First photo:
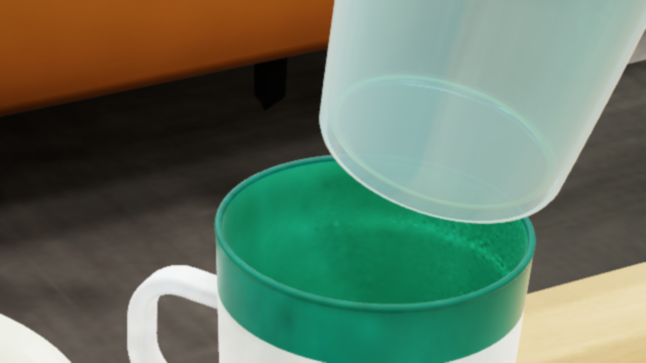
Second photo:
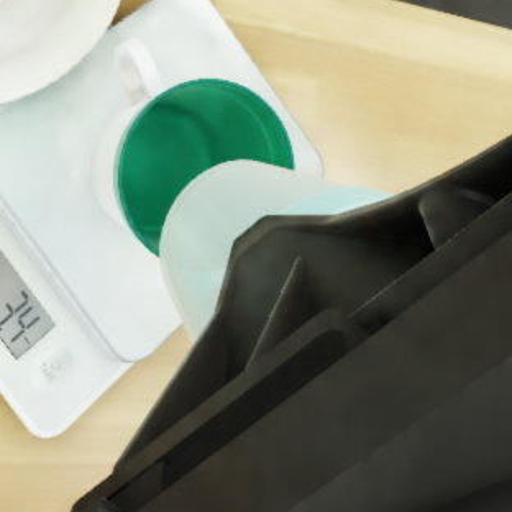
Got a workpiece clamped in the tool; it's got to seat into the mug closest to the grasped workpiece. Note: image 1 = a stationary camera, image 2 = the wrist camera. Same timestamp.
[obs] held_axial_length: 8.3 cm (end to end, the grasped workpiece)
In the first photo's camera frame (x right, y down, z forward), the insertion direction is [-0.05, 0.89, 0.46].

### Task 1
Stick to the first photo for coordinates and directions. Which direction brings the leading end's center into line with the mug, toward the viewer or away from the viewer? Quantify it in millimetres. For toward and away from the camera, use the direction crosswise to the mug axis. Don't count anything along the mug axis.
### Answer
away, 16.8 mm
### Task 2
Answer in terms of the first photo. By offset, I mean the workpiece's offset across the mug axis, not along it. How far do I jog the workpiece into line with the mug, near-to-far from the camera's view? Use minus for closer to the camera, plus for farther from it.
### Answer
+16.8 mm
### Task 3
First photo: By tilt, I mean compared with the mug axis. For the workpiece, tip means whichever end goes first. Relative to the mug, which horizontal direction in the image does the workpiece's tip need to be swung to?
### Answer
Right
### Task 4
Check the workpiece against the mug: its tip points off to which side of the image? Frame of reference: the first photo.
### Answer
Left
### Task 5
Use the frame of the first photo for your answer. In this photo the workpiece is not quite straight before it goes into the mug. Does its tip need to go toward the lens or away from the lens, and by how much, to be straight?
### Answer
Toward the lens, 6°
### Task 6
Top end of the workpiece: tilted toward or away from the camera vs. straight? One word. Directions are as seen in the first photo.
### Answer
toward
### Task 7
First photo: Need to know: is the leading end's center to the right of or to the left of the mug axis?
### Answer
right
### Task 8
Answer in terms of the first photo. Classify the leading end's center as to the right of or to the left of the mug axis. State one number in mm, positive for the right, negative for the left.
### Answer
+13.2
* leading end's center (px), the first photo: (439, 150)
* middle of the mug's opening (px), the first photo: (375, 225)
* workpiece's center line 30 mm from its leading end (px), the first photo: (476, 37)
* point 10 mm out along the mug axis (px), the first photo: (377, 187)
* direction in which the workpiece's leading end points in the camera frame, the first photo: [-0.24, 0.80, 0.54]
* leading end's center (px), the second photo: (232, 237)
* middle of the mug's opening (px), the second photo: (211, 171)
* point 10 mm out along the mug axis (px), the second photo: (219, 172)
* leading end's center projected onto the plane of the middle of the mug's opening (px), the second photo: (206, 228)
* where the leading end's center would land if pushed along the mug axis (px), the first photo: (430, 265)
